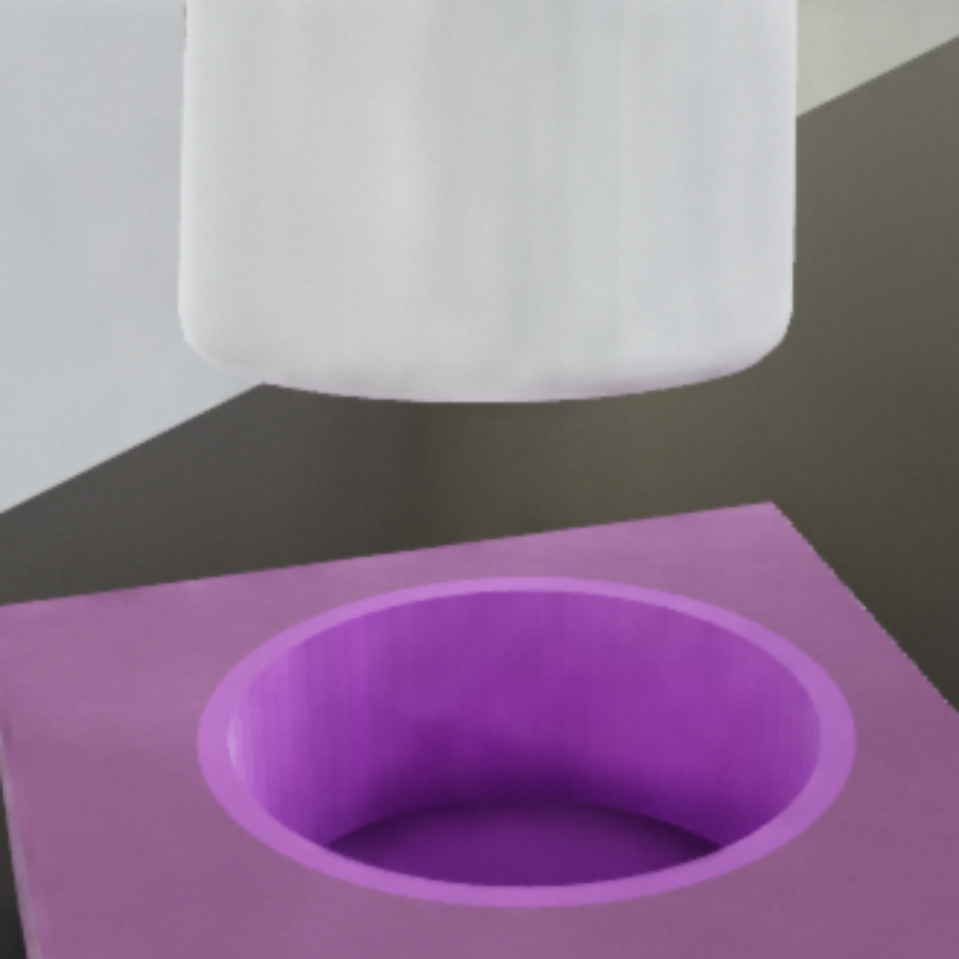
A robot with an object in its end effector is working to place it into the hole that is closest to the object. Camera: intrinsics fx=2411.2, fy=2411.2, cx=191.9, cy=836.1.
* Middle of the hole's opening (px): [520, 723]
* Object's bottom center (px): [480, 351]
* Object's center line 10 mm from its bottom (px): [483, 171]
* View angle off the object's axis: 80°
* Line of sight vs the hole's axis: 60°
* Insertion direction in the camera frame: [0.07, 0.84, 0.54]
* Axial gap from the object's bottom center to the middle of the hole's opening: 21.6 mm
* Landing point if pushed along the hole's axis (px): [482, 681]
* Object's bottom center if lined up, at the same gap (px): [521, 385]

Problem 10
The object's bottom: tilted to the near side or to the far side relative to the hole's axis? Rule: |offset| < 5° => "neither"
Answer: Near side

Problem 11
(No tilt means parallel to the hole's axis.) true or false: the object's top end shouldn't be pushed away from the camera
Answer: true

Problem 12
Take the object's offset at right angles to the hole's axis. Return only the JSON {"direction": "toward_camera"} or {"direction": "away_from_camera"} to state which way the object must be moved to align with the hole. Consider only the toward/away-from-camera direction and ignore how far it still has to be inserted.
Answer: {"direction": "toward_camera"}

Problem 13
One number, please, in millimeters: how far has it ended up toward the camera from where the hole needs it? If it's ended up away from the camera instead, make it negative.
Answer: -5.2 mm

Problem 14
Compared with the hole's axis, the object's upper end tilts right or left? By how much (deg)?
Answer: 1° right
